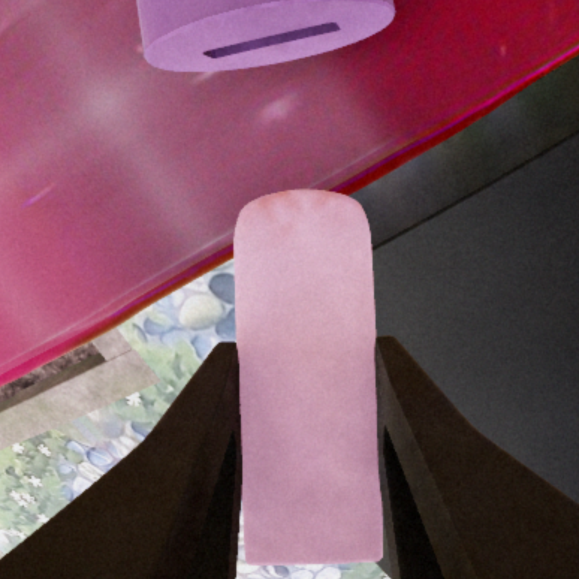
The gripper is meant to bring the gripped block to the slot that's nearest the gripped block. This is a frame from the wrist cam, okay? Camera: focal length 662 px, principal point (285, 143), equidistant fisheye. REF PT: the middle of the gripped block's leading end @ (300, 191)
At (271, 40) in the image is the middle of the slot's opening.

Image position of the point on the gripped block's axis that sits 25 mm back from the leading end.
(306, 333)

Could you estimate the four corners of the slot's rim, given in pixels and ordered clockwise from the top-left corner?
(199, 52), (335, 21), (341, 30), (213, 59)

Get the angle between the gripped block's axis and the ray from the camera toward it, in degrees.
78

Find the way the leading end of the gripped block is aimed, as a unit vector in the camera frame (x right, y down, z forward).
[-0.04, -0.96, 0.27]

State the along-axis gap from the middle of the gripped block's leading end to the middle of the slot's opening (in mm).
27

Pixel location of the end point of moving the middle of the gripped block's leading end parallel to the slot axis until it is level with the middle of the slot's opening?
(273, 43)

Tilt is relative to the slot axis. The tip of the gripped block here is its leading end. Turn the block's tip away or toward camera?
toward

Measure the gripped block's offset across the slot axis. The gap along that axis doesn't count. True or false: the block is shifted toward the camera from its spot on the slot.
False

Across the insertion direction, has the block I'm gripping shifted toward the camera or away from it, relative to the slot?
It has shifted away from the camera.

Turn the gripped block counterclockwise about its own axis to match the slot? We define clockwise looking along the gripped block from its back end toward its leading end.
Yes

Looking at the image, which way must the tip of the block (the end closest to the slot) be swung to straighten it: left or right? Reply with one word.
left

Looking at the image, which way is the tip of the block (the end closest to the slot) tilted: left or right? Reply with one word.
right

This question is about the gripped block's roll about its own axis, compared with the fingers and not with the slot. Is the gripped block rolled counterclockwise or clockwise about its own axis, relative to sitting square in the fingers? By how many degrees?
1° counterclockwise

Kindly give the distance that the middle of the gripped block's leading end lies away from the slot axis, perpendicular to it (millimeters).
3
